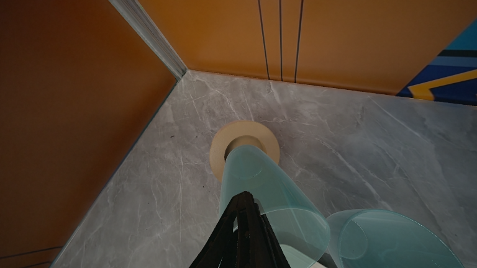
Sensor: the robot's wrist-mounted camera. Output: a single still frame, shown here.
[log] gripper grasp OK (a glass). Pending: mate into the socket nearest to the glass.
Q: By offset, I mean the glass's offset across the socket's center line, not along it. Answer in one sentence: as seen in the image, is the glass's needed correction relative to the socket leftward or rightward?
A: Its needed correction is rightward.
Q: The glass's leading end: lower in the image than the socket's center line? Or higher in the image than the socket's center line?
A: Lower
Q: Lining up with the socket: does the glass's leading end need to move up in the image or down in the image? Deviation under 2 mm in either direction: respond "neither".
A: Up
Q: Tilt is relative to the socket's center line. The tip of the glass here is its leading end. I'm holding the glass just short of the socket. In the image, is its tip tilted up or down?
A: Up
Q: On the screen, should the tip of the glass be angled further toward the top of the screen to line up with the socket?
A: No
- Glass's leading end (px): (245, 162)
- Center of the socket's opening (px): (246, 156)
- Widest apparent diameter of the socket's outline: 44 px
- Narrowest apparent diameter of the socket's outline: 41 px
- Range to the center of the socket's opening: 21.2 cm
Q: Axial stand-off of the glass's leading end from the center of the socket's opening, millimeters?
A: Hard to tell from this far: roughly 0 to 12 mm. A closer look would settle it.
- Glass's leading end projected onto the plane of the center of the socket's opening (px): (244, 160)
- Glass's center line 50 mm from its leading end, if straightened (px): (254, 177)
